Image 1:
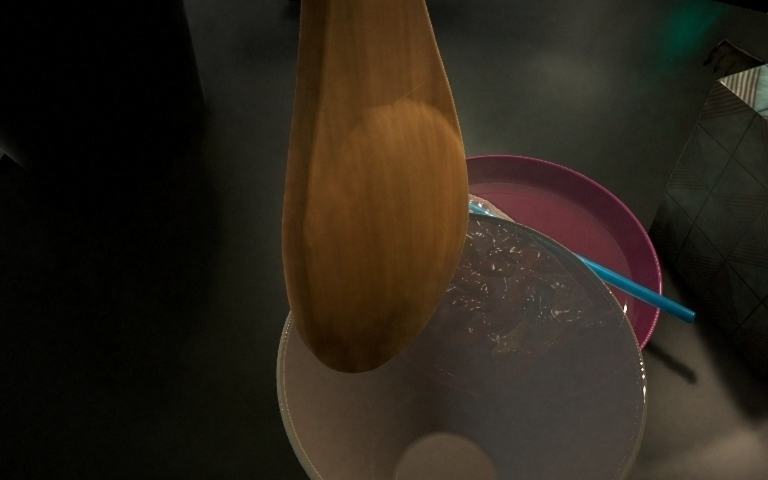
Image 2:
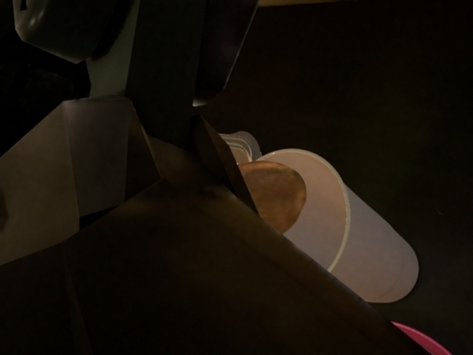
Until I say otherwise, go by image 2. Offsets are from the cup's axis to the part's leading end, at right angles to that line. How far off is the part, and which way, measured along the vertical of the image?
12.2 mm toward the top
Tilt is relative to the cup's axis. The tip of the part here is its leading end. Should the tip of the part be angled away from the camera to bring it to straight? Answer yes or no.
no
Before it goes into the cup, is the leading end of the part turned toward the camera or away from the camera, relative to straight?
away
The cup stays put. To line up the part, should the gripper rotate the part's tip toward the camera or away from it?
Rotate the tip 9° toward the camera.
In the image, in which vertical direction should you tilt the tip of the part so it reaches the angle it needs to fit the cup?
Down
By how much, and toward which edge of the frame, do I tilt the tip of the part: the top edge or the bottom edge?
8° toward the bottom edge
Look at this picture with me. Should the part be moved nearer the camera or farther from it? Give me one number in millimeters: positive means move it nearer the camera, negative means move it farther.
-12.3 mm
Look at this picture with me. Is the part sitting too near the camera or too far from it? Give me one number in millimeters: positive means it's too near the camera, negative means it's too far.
+12.3 mm
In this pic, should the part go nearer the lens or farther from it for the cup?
Farther
